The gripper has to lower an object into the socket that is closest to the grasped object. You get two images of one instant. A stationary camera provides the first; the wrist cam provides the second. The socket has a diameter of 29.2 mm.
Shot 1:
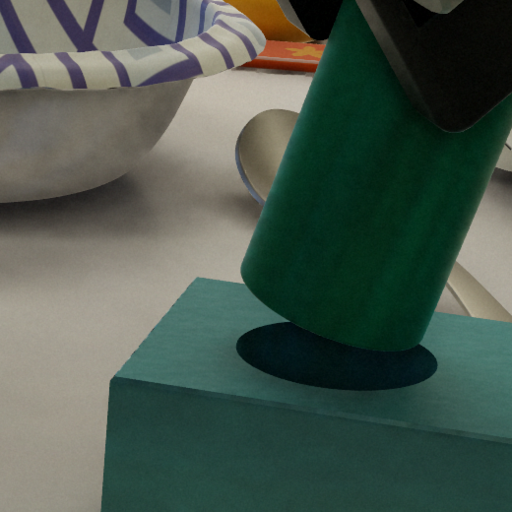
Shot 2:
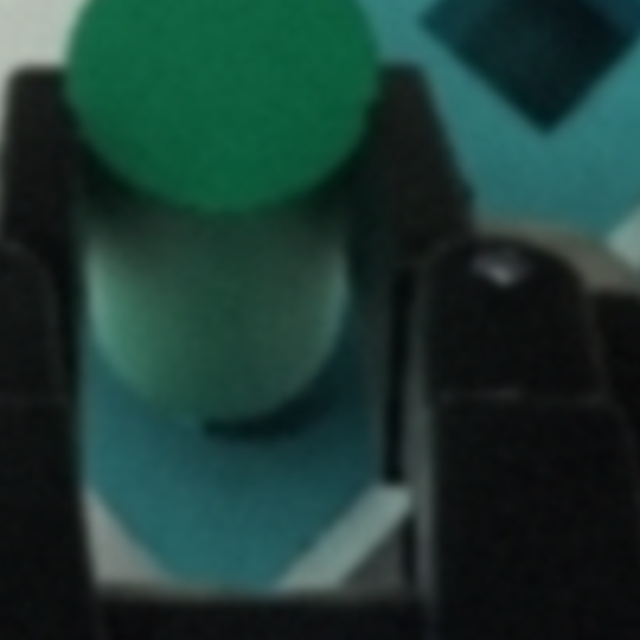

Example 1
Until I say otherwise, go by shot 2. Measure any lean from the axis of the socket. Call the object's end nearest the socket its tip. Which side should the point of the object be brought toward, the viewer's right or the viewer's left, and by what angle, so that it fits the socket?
The viewer's right, 12°
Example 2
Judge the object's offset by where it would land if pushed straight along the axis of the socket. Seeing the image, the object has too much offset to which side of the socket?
The left
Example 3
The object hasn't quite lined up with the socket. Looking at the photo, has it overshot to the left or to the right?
It has overshot to the left.
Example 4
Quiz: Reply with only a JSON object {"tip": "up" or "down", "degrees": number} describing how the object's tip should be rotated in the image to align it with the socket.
{"tip": "up", "degrees": 10}
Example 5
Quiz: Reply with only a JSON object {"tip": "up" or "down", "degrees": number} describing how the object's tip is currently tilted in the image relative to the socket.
{"tip": "down", "degrees": 10}
